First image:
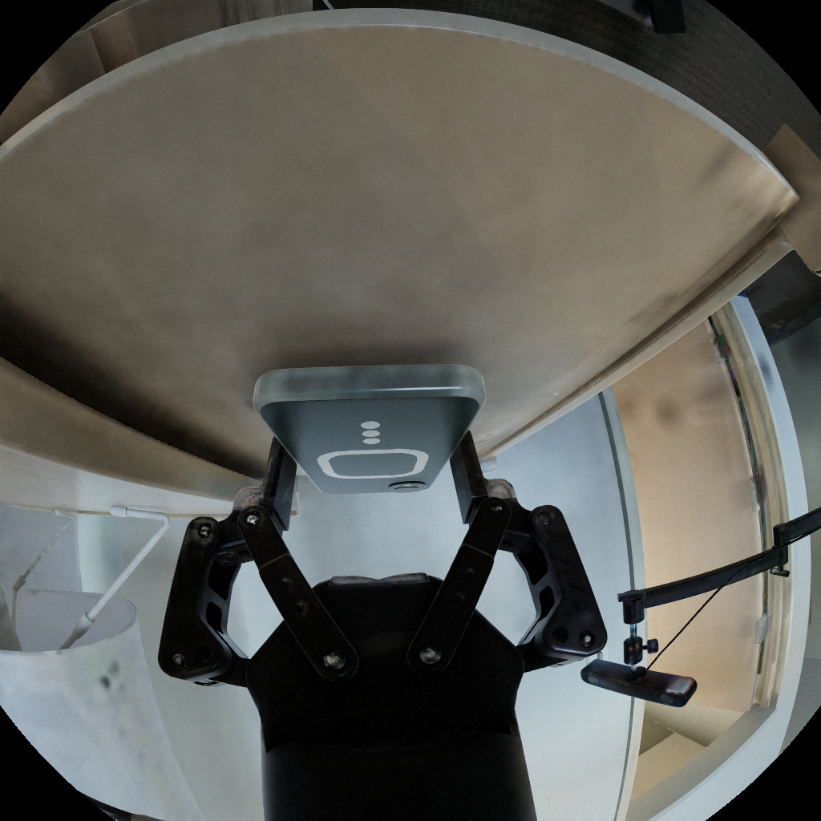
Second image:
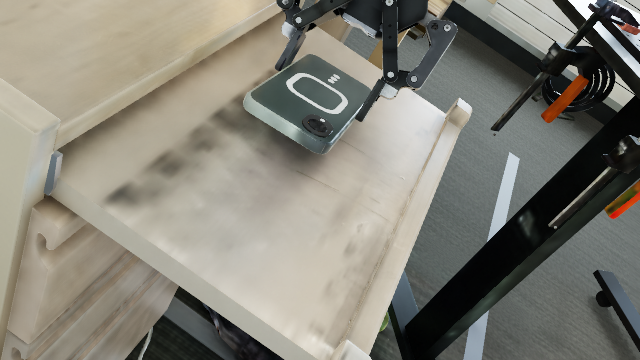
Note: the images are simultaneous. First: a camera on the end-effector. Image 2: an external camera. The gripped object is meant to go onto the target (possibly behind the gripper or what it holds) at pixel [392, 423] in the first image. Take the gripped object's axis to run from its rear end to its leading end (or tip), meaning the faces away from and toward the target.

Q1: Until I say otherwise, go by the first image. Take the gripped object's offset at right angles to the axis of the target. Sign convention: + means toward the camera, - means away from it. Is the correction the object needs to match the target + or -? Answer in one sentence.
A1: The correction is -.
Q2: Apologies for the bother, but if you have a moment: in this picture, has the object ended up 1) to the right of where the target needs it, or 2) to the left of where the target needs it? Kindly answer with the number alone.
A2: 2
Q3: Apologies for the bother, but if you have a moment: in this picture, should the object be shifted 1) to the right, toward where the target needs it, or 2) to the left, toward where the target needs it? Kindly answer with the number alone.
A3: 1
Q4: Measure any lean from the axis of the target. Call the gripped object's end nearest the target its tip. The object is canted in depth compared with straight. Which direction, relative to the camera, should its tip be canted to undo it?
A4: Toward the camera
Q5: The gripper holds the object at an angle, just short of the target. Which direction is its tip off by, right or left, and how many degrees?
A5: Right, 3 degrees
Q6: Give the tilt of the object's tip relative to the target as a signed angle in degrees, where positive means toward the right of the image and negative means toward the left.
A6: +3°
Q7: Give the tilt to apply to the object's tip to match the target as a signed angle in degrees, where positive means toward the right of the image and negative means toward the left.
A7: -3°
